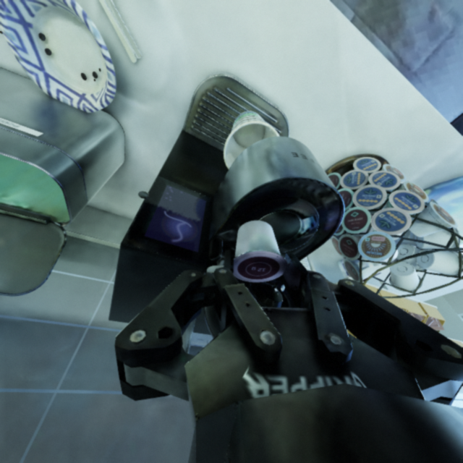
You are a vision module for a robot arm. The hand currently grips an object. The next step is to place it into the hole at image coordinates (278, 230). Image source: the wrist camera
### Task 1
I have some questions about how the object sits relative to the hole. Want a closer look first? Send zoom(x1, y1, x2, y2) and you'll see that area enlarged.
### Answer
zoom(190, 180, 340, 330)
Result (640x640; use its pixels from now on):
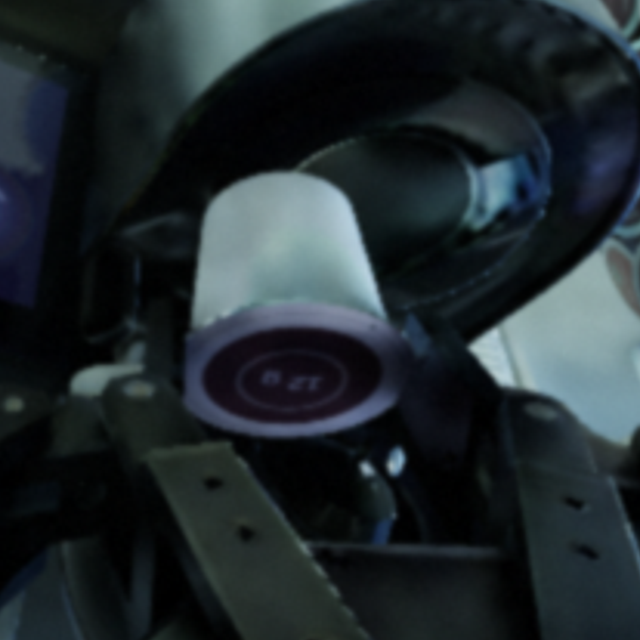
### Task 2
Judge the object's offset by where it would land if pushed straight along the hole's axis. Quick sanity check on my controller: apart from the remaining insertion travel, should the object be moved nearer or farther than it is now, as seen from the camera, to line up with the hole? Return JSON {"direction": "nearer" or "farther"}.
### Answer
{"direction": "farther"}
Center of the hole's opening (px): x=375, y=216
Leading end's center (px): x=277, y=224
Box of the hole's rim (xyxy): [267, 134, 487, 284]
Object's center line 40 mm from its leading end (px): x=290, y=361
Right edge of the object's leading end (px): x=352, y=212
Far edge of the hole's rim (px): x=383, y=282
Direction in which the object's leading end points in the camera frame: [0.02, -0.72, 0.69]
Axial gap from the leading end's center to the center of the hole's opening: 4.2 mm
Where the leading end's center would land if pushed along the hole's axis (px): x=275, y=212
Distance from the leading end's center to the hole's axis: 25.5 mm
